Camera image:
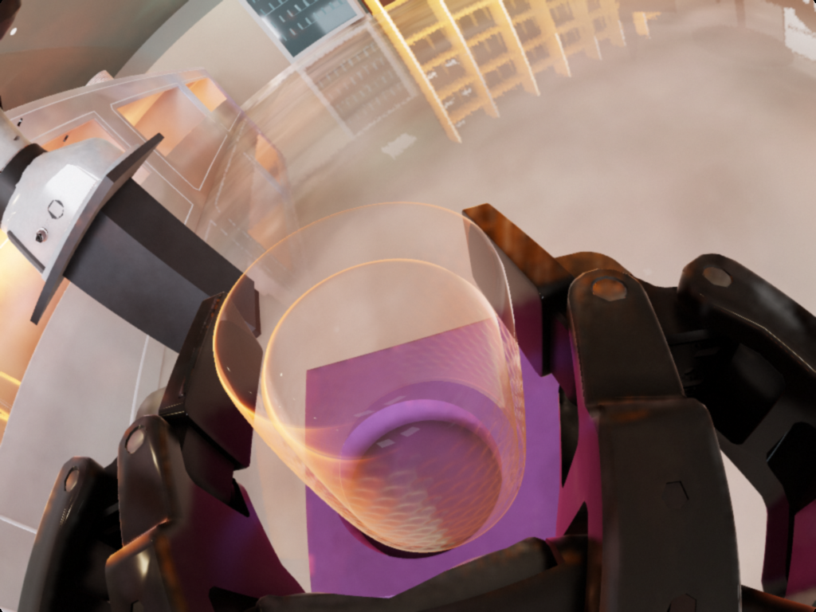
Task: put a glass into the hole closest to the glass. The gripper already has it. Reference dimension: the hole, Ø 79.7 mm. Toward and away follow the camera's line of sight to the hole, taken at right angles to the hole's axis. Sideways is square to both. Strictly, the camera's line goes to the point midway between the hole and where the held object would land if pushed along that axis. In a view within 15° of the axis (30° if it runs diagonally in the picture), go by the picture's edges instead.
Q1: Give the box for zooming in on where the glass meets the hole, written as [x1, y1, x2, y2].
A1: [260, 142, 730, 612]
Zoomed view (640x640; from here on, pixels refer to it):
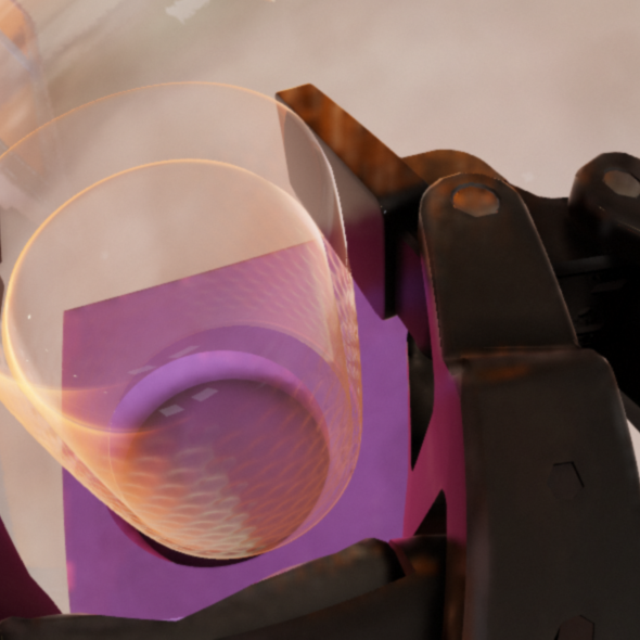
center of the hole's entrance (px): x=208, y=451
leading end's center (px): x=226, y=429
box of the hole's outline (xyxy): [98, 350, 330, 566]
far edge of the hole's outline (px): x=159, y=367
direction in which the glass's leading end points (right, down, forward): [0.21, 0.70, 0.68]
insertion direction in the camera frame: [0.23, 0.71, 0.67]
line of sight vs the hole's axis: 23.0 degrees
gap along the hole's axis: 20 mm
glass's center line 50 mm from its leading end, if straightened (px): x=180, y=342
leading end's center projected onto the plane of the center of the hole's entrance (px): x=238, y=451
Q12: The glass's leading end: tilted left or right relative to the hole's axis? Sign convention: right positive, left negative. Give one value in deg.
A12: -0.6
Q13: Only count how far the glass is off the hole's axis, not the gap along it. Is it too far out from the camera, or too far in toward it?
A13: Too far in toward the camera, 6 mm.
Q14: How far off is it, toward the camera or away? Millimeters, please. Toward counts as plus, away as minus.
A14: +6 mm
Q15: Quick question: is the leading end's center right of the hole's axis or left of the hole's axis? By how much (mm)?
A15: right, 8 mm
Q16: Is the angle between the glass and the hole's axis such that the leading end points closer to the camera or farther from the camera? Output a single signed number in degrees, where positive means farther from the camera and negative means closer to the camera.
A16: 1.1
